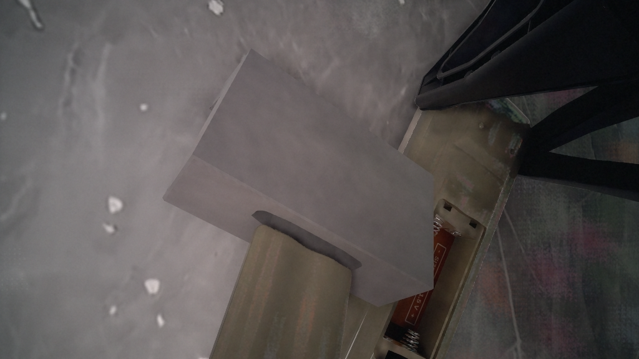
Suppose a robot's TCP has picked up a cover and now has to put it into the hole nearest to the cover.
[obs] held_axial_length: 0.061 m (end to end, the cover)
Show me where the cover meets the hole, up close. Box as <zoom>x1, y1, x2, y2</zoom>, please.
<zoom>150, 109, 400, 359</zoom>
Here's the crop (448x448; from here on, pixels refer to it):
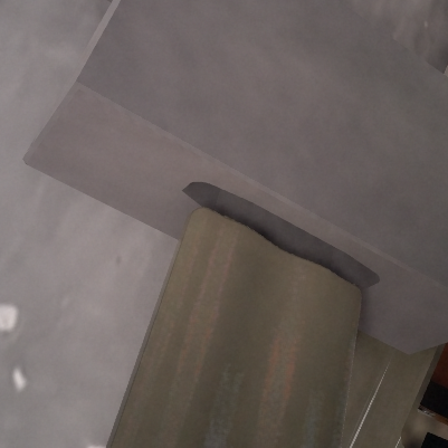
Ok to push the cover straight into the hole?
Yes. It's lined up and straight, so guide it straight in.
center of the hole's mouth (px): (286, 237)
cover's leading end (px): (282, 241)
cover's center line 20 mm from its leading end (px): (243, 408)
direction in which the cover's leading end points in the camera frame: [0.18, -0.75, 0.64]
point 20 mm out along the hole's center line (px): (247, 404)
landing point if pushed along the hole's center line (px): (283, 238)
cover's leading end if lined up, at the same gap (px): (285, 241)
